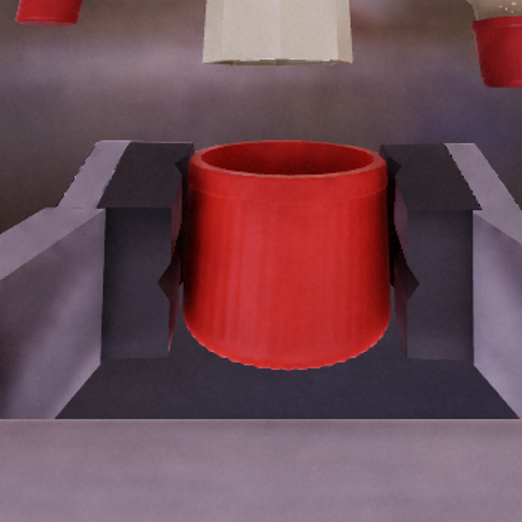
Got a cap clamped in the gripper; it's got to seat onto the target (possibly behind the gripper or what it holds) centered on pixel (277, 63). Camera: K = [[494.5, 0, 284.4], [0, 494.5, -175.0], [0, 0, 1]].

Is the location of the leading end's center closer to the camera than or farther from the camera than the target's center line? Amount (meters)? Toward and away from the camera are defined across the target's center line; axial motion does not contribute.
Can't tell exactly from this view: somewhere between 0.0060 m closer and 0.0140 m farther. A closer look or another angle would help.
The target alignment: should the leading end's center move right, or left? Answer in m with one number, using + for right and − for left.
-0.0017
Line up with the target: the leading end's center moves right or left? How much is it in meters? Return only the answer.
left, 0.0017 m
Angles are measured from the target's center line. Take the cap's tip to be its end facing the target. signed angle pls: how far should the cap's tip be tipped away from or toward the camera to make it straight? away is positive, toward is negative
+3.7°
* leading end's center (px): [287, 155]
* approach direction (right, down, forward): [0.00, -0.88, 0.48]
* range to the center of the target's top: 9.3 cm
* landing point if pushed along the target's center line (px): [286, 63]
